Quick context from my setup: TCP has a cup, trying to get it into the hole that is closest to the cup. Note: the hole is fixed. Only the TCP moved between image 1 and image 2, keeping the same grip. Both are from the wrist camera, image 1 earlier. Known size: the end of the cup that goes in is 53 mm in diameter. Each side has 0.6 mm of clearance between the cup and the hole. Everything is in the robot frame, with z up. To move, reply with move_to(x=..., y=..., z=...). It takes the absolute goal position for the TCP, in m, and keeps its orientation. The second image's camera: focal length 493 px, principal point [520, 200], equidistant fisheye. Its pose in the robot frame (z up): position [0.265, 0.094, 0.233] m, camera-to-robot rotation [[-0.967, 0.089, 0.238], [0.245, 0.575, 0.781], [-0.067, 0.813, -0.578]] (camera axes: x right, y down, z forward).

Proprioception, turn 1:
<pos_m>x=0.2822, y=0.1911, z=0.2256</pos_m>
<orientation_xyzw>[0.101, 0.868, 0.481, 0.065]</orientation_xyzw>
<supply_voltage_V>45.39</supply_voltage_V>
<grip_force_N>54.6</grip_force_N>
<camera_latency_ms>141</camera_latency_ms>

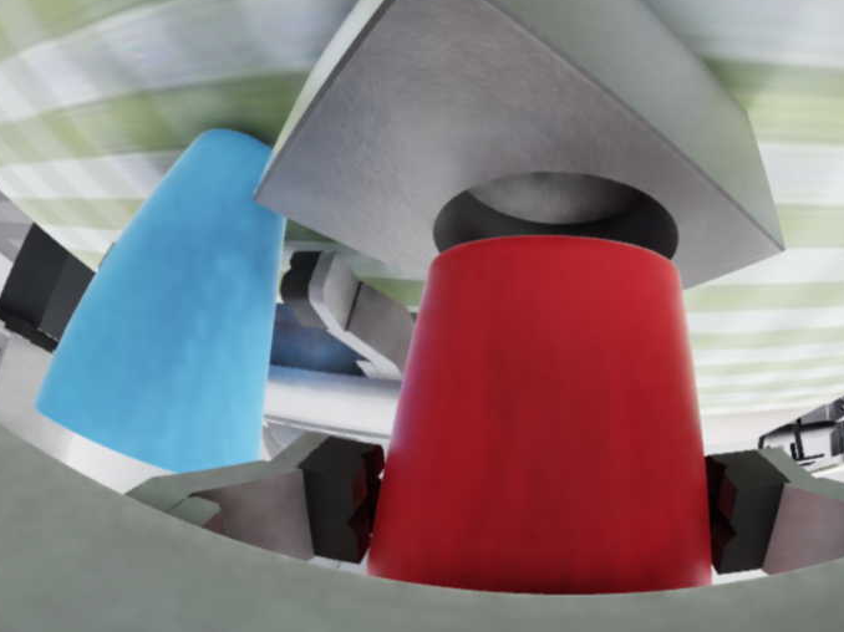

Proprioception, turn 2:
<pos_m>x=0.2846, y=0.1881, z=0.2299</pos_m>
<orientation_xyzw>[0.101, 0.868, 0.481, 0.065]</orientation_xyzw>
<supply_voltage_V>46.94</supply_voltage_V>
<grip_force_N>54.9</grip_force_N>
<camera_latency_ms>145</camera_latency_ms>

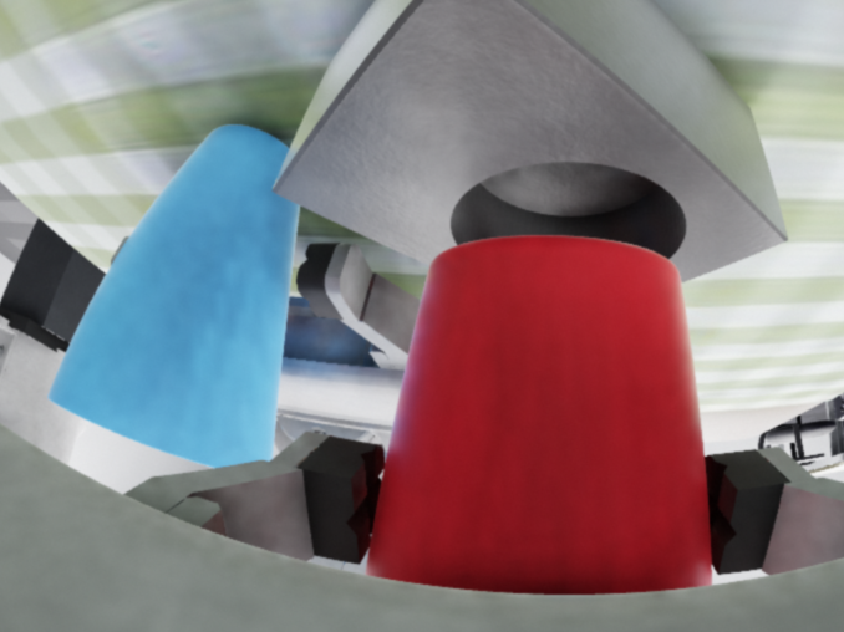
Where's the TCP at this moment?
x=0.2846, y=0.1881, z=0.2299
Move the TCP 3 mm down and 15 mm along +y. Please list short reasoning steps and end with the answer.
Now at x=0.2846, y=0.1881, z=0.2299
Move by x=0.0000, y=0.0150, z=-0.0030
x: 0.2846 + 0.0000 = 0.2846
y: 0.1881 + 0.0150 = 0.2031
z: 0.2299 - 0.0030 = 0.2269
So: move_to(x=0.2846, y=0.2031, z=0.2269)
